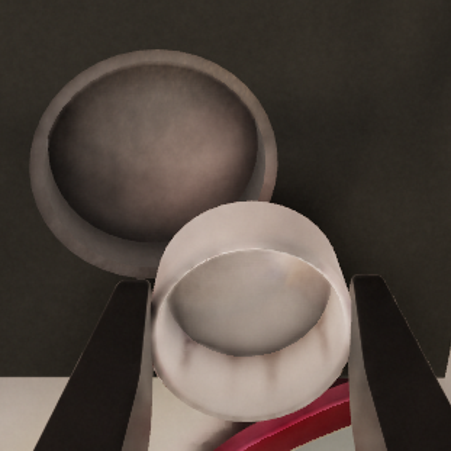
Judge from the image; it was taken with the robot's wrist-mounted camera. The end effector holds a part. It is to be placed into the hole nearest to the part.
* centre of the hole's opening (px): [157, 168]
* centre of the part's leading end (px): [248, 280]
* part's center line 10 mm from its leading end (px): [251, 317]
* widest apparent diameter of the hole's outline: 223 px
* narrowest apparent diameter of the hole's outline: 204 px
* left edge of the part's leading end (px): [158, 295]
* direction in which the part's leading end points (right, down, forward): [-0.11, -0.33, 0.94]
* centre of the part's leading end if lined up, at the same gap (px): [158, 188]
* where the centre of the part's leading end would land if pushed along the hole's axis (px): [242, 256]

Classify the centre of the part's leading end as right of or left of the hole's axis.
right

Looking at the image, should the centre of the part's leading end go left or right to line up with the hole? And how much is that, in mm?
10 mm left

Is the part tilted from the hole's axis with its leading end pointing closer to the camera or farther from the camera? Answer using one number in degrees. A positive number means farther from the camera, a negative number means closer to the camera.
-1

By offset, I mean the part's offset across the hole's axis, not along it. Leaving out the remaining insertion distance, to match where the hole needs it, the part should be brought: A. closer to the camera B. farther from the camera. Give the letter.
A

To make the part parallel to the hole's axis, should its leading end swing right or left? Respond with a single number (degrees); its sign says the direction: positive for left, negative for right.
+6
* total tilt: 6°
